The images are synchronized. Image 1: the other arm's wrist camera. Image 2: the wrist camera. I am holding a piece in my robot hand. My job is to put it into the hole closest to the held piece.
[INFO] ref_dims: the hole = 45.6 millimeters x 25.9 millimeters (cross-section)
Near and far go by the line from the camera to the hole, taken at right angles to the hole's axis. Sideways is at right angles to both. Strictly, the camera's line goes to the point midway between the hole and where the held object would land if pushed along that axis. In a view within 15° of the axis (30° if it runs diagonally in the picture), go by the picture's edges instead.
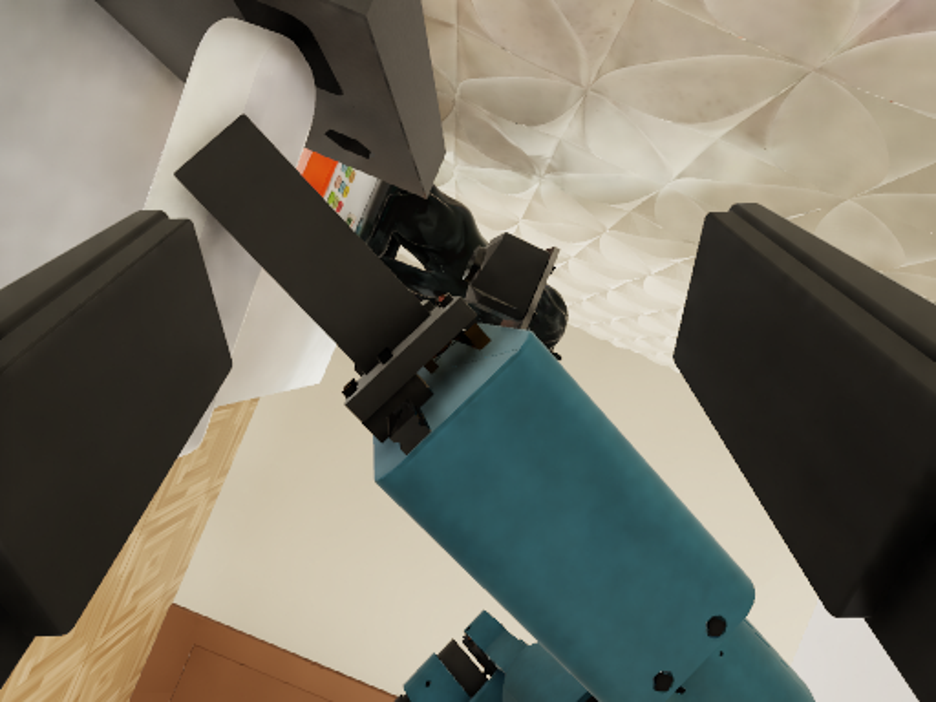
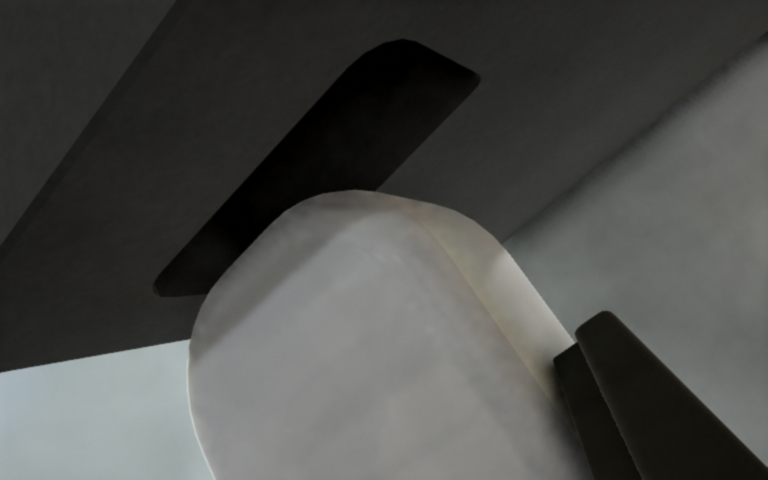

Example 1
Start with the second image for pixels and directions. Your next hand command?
Swing the piece's rear end 3.8° farther from the camera, pivoting on its leading end. Move the piece 7 mm right and 5 mm closer to the camera. Then guide it straight in.
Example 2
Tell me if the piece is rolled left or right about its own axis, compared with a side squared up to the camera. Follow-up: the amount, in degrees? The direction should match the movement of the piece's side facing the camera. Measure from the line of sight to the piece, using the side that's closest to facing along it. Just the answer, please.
Left, 32.7°
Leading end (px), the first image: (276,43)
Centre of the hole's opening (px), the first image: (291,49)
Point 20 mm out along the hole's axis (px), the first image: (266,108)
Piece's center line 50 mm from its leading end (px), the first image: (223,201)
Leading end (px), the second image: (290,247)
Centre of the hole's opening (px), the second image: (316,188)
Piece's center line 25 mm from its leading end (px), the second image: (388,416)
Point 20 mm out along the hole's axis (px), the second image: (400,322)
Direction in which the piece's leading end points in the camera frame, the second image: [-0.51, -0.78, 0.37]
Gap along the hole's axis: 3 mm
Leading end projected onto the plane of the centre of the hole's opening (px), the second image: (279,228)
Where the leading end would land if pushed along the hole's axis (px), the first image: (280,34)
